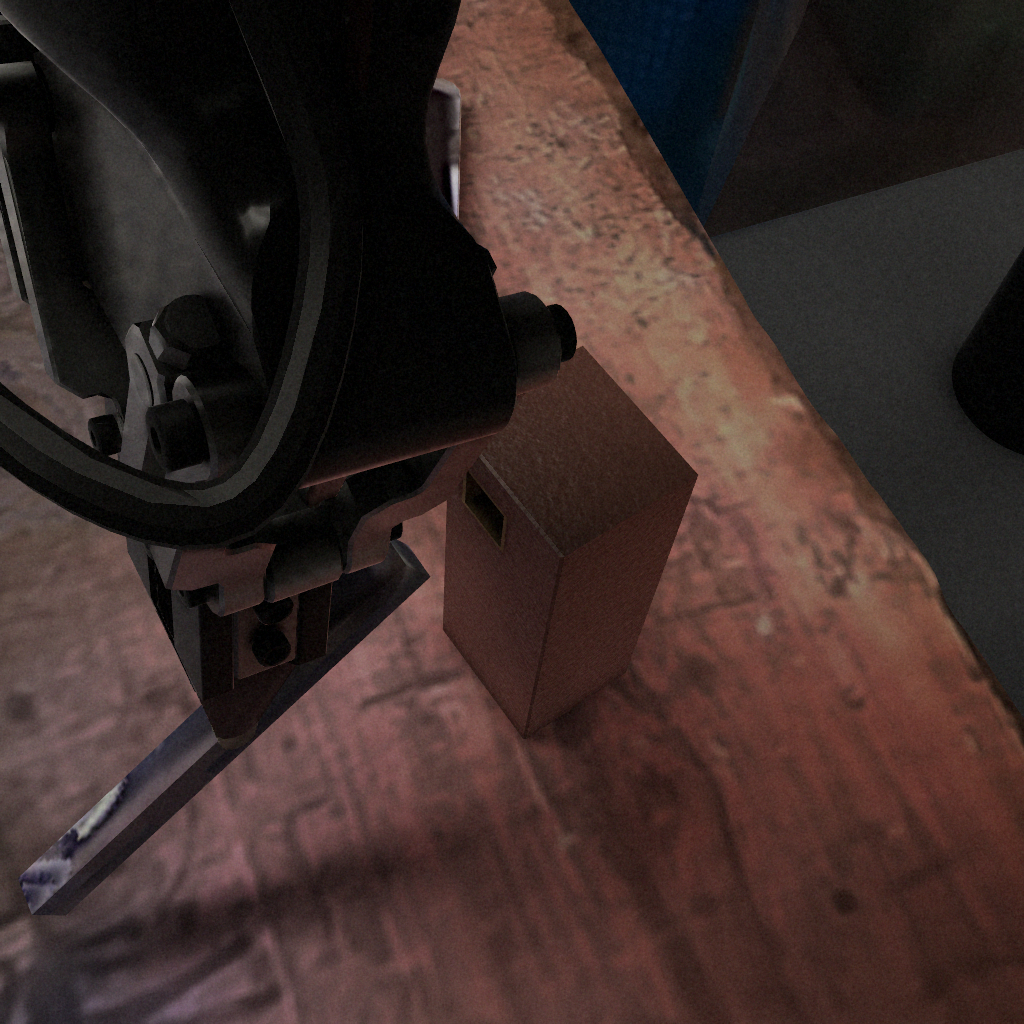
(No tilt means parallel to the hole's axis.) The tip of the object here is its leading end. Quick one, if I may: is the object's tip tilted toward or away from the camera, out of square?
Toward
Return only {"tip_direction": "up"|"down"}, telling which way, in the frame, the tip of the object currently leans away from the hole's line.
{"tip_direction": "up"}
